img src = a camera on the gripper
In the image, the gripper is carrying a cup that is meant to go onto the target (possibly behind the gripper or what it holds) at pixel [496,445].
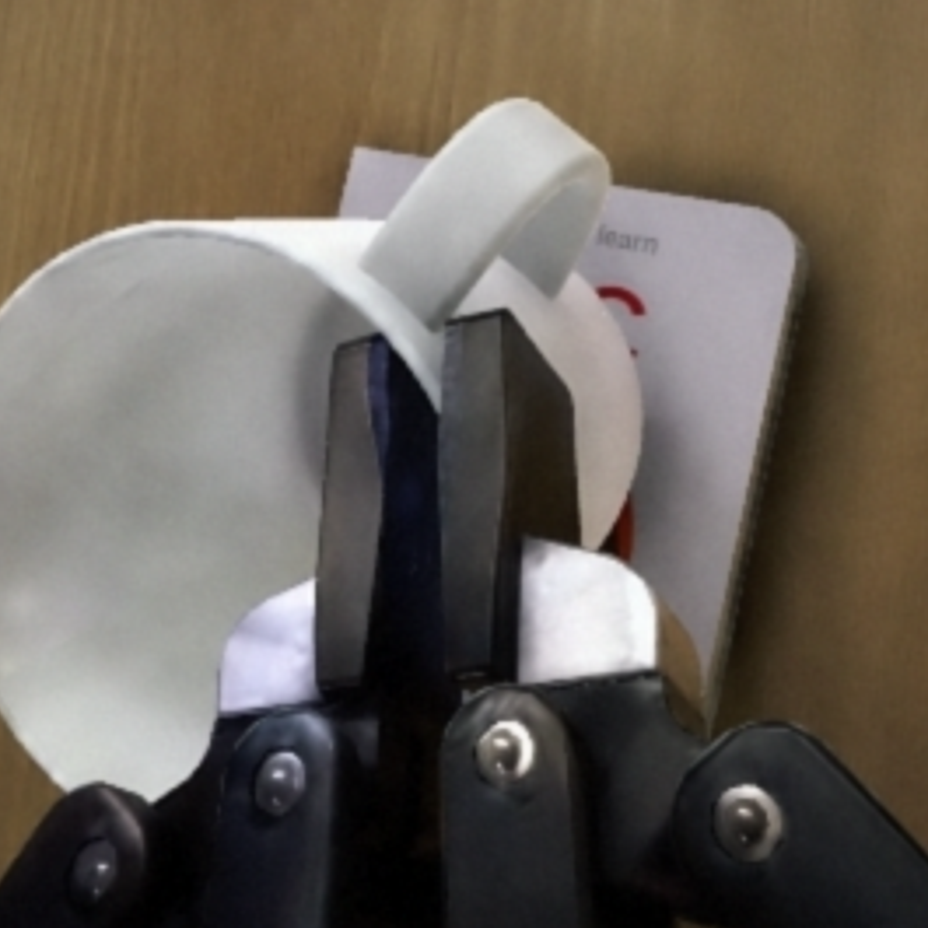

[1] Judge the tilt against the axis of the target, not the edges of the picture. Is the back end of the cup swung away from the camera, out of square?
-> No
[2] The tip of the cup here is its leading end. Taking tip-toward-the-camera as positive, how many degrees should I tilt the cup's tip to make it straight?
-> 5 degrees
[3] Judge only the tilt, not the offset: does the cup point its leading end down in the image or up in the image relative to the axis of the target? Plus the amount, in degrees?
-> up, 14°
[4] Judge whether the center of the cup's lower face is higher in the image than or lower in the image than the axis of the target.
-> higher
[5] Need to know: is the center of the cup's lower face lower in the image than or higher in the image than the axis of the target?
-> higher
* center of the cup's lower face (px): (464, 407)
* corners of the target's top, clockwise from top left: (352, 144), (807, 212), (678, 826), (230, 644)
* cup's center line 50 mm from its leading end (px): (333, 477)
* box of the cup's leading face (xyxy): [304, 226, 642, 586]
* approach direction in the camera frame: [0.45, 0.18, 0.87]
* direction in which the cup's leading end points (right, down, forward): [0.38, -0.07, 0.92]
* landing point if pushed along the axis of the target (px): (491, 411)
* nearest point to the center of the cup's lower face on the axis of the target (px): (469, 443)
